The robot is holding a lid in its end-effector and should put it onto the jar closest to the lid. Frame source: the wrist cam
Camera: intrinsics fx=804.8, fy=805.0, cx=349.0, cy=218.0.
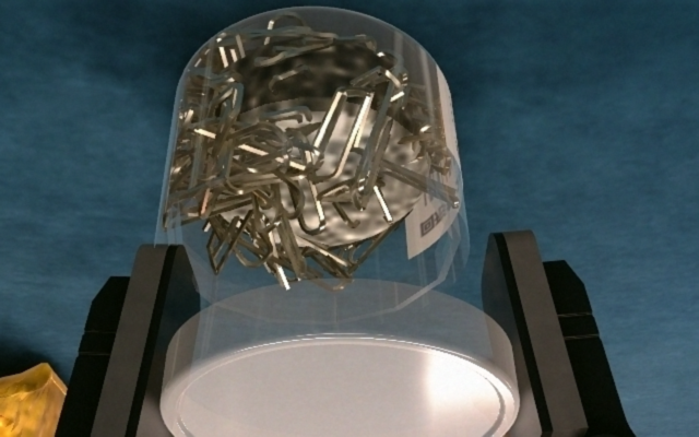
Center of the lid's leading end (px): (340, 370)
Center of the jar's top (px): (313, 254)
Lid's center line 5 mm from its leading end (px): (340, 398)
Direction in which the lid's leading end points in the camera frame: [-0.01, -0.80, 0.60]
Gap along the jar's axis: 19 mm
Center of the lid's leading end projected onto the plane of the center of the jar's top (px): (338, 275)
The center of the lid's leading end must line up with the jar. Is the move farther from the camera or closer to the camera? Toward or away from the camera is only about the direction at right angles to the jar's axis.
Closer
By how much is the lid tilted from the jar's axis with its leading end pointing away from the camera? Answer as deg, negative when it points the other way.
1
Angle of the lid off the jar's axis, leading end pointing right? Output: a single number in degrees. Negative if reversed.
1
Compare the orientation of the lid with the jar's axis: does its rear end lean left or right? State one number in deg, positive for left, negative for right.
1
